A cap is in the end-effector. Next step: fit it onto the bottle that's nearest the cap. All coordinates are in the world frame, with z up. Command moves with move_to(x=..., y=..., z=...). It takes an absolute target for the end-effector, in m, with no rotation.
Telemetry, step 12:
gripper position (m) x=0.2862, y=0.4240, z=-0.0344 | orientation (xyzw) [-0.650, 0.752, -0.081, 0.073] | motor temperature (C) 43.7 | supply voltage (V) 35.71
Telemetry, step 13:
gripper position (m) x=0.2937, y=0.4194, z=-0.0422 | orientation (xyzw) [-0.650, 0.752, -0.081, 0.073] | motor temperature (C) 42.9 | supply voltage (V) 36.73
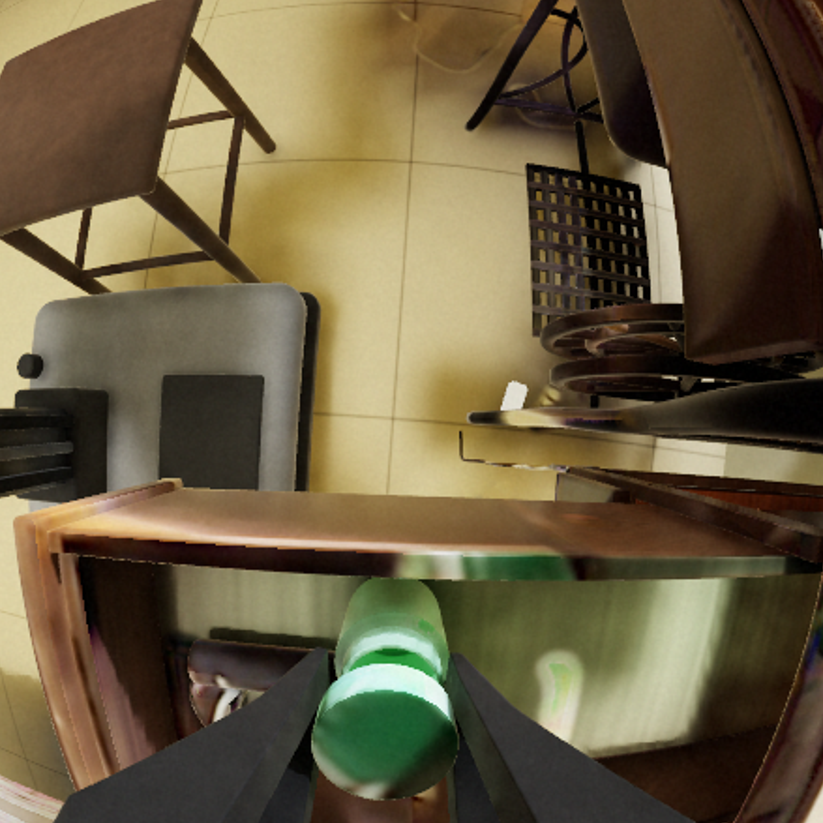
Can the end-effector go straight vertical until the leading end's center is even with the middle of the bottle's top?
move_to(x=0.2937, y=0.4194, z=-0.0516)
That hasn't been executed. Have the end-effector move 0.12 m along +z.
move_to(x=0.2937, y=0.4194, z=0.0778)
